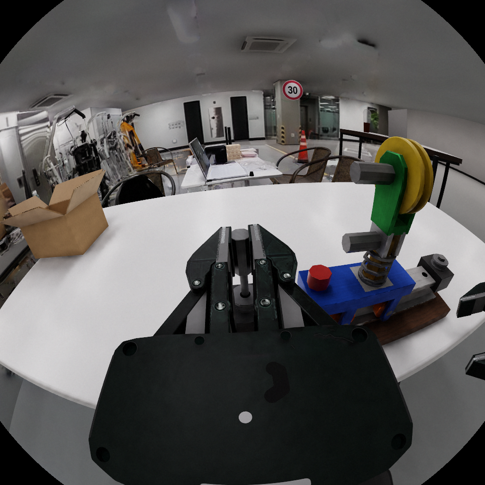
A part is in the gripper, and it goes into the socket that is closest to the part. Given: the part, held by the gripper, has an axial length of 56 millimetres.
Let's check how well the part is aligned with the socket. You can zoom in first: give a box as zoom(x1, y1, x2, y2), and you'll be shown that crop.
zoom(200, 240, 300, 340)
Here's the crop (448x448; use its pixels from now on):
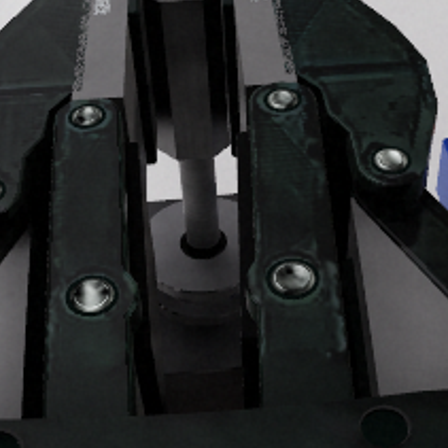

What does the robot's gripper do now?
It's lined up and straight, so push it straight in.

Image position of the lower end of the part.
(203, 240)

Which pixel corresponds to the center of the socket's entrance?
(203, 242)

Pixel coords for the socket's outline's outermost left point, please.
(183, 244)

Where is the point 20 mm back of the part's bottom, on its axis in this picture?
(196, 158)

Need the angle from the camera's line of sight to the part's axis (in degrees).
42.5°

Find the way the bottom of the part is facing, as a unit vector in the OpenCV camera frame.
[0.07, 0.83, 0.55]

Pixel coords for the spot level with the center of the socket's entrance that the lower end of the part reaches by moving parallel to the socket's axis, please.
(203, 244)
